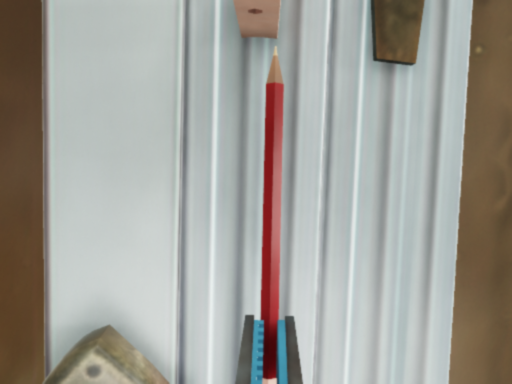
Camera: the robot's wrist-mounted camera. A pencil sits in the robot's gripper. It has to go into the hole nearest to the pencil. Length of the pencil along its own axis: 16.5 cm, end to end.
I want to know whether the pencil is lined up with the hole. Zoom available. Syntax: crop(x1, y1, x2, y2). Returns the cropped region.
crop(210, 0, 330, 120)
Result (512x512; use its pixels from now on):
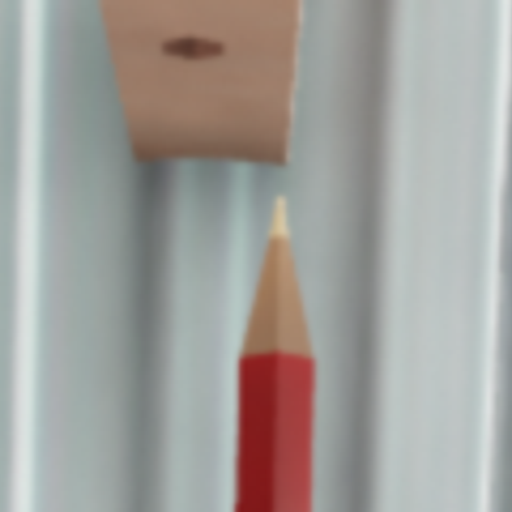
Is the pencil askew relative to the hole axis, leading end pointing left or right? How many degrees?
1° left
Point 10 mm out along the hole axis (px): (189, 157)
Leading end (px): (280, 197)
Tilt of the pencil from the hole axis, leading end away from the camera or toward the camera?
Away
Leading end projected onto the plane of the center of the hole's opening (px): (285, 49)
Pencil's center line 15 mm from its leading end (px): (276, 353)
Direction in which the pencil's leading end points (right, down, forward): [0.02, -1.00, 0.03]
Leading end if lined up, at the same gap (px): (188, 195)
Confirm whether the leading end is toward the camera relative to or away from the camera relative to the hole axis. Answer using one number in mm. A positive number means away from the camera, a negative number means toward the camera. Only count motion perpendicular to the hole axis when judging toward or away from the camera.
-0.5
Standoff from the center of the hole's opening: 13.6 mm
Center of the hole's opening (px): (193, 48)
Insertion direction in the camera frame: [0.04, -0.99, -0.09]
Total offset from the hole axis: 8.8 mm
